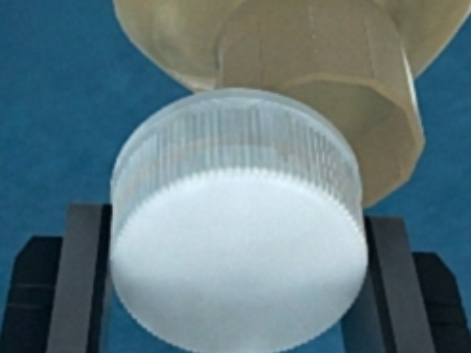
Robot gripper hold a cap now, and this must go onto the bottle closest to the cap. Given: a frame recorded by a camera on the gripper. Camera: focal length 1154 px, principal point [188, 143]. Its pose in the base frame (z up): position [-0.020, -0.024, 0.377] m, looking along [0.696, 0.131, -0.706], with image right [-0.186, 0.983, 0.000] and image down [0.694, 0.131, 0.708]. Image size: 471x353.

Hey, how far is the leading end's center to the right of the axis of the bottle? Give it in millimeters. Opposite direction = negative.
-13
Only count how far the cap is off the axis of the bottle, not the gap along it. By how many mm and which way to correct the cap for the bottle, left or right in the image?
13 mm right
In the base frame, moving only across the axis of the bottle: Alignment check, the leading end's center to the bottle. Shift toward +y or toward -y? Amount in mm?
13 mm +y
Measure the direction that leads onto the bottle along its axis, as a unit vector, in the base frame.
[0.00, 0.00, -1.00]
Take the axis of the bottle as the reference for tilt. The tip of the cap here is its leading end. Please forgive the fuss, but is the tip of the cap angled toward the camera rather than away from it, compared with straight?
No
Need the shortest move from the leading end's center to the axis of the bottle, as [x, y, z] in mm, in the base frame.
[-4.8, 12.6, 0.0]
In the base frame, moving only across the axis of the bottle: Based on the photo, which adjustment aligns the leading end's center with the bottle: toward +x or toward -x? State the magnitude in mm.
5 mm -x
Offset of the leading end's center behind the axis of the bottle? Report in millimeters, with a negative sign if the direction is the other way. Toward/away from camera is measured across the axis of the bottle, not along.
+1
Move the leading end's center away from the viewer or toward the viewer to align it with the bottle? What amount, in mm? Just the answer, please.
1 mm toward
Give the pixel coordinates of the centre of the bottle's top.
[319, 150]
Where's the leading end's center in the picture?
[235, 190]
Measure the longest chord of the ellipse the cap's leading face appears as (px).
248
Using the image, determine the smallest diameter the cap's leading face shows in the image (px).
193
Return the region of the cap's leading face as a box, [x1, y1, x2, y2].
[111, 87, 359, 281]
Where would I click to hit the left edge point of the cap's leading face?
[111, 200]
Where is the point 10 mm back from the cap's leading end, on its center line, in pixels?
[236, 233]
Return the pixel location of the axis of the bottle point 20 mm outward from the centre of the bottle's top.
[330, 249]
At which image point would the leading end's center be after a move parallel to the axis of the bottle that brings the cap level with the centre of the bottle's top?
[233, 160]
